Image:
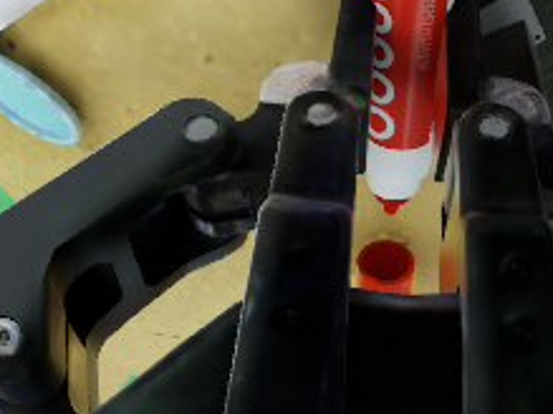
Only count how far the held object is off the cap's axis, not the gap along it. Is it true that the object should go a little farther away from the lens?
Yes
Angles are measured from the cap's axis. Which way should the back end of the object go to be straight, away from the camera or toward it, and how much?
Toward the camera, 4.8 degrees.
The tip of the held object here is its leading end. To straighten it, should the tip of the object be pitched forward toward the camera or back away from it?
The tip should be pitched back away from the camera.
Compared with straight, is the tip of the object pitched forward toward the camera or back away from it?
The tip is pitched forward toward the camera.
